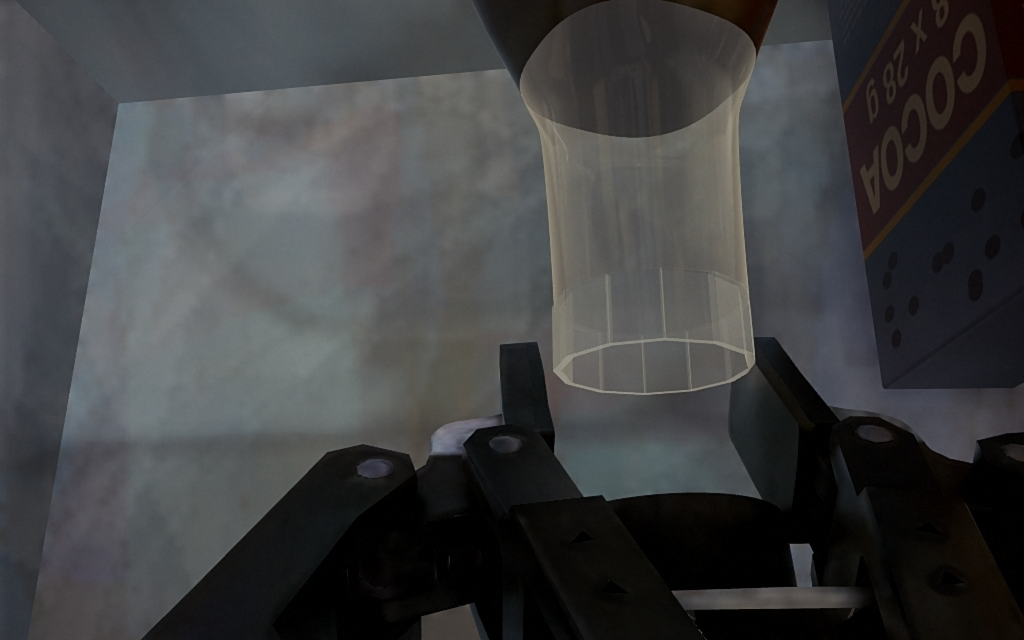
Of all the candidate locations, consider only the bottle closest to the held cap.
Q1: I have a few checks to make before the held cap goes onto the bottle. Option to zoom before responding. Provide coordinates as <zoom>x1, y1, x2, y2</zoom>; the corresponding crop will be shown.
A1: <zoom>450, 190, 900, 640</zoom>
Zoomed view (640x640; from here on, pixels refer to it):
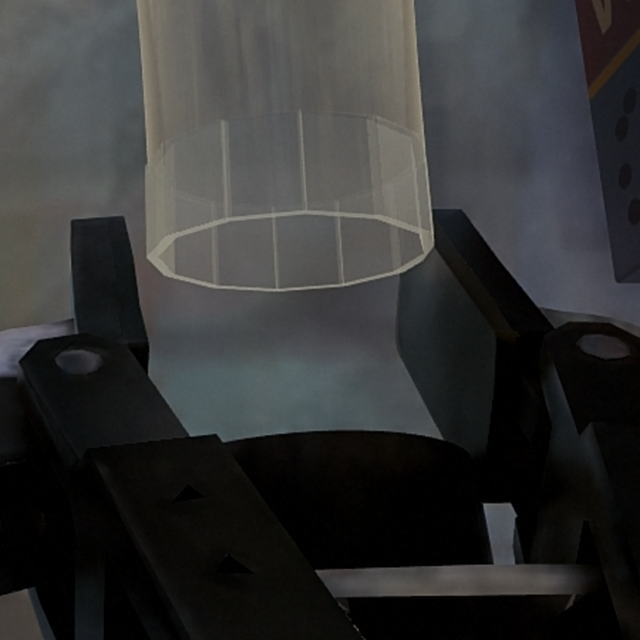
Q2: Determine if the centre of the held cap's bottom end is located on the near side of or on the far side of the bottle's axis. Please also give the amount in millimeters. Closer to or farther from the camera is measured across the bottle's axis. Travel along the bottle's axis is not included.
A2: Far side, 2.3 mm
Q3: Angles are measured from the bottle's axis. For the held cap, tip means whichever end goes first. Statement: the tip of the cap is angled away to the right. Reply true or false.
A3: false
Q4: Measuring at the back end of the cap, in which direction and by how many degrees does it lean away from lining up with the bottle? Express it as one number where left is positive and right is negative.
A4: -3.2°
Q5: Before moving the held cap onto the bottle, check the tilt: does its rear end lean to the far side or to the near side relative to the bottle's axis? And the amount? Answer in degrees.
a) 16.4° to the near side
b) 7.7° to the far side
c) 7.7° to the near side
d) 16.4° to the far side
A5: c
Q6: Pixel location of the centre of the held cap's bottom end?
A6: (297, 479)
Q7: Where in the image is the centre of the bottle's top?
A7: (289, 255)
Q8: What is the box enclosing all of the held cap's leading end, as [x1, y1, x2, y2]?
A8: [128, 429, 473, 518]
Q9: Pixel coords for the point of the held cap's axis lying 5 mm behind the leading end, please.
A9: (302, 522)
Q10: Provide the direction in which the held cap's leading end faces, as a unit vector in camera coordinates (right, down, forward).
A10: [-0.04, -0.89, 0.46]
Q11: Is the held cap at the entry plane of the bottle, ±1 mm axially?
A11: No
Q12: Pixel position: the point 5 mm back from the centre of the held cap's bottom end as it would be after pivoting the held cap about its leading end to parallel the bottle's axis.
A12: (300, 522)
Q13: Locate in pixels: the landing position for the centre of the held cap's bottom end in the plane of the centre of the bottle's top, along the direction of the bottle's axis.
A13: (285, 260)
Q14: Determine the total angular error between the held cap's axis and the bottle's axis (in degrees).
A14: 8.3°
